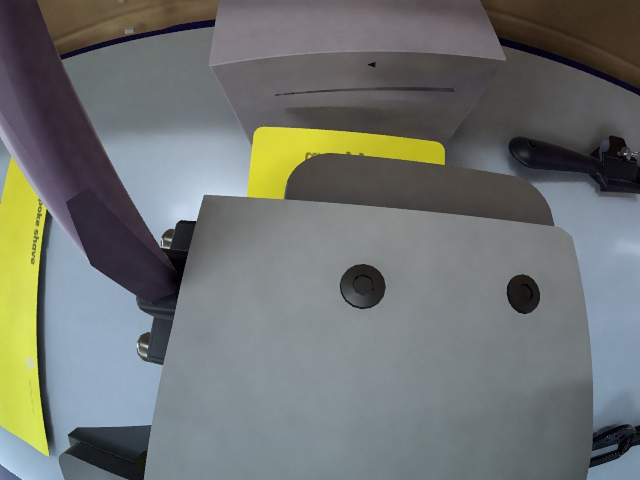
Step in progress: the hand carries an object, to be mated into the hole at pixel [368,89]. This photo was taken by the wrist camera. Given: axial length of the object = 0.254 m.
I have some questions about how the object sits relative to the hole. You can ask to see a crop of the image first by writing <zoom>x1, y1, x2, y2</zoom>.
<zoom>180, 0, 530, 350</zoom>
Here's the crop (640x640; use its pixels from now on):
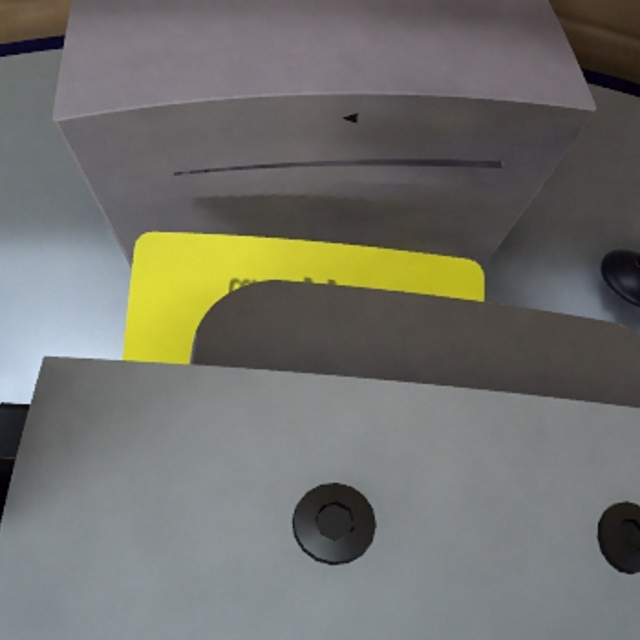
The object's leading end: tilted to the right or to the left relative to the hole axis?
right
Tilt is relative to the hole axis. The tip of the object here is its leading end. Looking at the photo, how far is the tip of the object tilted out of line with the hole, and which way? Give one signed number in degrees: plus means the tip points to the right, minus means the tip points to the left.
10°
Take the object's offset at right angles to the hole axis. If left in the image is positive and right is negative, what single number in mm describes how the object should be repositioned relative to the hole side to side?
-9 mm
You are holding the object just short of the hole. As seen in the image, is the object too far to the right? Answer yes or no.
No
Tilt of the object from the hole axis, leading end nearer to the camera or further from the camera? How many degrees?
9° nearer
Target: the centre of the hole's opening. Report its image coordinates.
[344, 163]
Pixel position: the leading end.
[312, 241]
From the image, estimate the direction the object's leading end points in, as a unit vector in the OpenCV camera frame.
[0.08, -1.00, -0.02]
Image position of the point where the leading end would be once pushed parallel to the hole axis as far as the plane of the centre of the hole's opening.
[304, 165]
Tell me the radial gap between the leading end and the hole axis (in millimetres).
9
